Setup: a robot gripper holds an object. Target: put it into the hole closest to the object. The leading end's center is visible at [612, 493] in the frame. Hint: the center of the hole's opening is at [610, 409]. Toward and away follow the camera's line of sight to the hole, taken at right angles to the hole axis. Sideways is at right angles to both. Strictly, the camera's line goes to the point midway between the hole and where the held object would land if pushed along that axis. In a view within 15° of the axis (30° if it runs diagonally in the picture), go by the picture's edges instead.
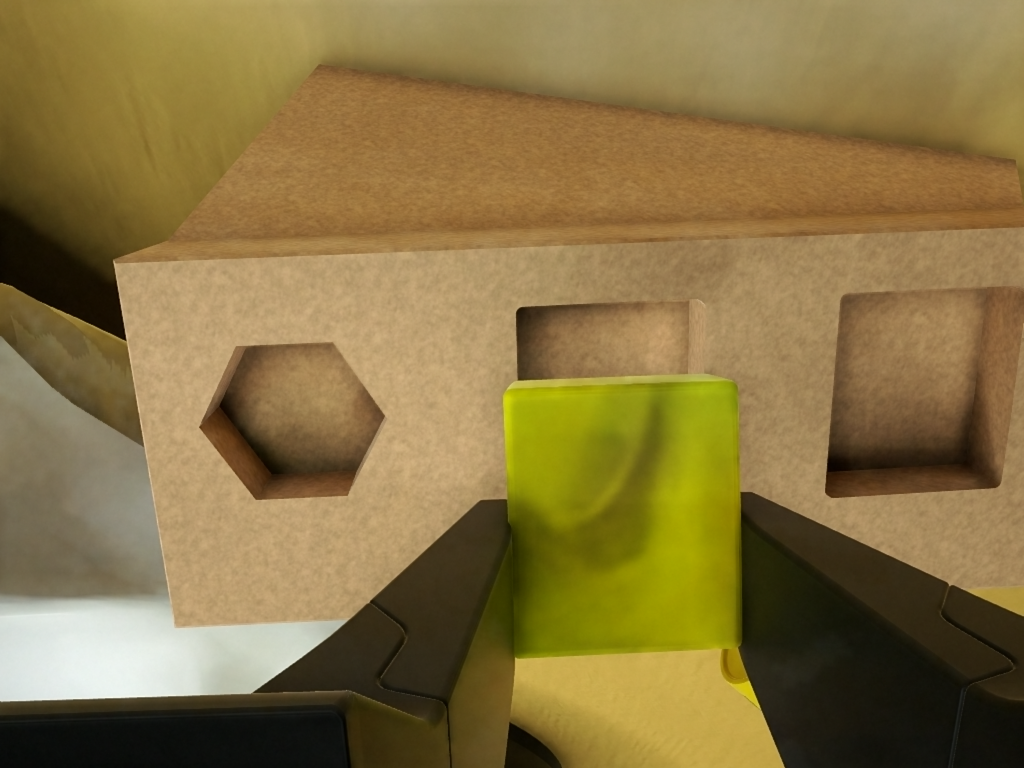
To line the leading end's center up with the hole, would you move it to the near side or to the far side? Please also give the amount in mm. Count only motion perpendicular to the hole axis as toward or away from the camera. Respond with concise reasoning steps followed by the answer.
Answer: Leading end at [612, 493], hole at [610, 409]
Gap along the axis ≈ 19.4 mm
Pushed straight in, it lands at [594, 443]
Its miss has a component of 26.2 px to the far side
Scale that way ≈ 6.0 px/mm
Offset = 26.2 / 6.0 = 4.4 mm
Final answer: Near side, 4.4 mm

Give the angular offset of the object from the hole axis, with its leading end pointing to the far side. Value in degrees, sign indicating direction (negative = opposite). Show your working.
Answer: If it were straight, the object would be seen about 25° from end-on
It's seen about 14° from end-on
Its back end leans 25 - 14 = 11° to the near side, so its leading end points to the far side
Final answer: 11

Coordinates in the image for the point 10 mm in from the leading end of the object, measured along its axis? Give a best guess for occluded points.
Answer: [621, 511]

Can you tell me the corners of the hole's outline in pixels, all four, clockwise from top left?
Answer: [514, 306], [706, 298], [700, 503], [521, 512]

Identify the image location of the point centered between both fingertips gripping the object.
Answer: [599, 535]

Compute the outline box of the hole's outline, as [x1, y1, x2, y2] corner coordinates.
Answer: [514, 298, 706, 512]

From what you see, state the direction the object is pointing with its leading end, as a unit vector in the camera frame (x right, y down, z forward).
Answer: [0.00, -0.10, 1.00]

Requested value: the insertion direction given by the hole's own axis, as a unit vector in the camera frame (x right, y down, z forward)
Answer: [-0.03, -0.28, 0.96]
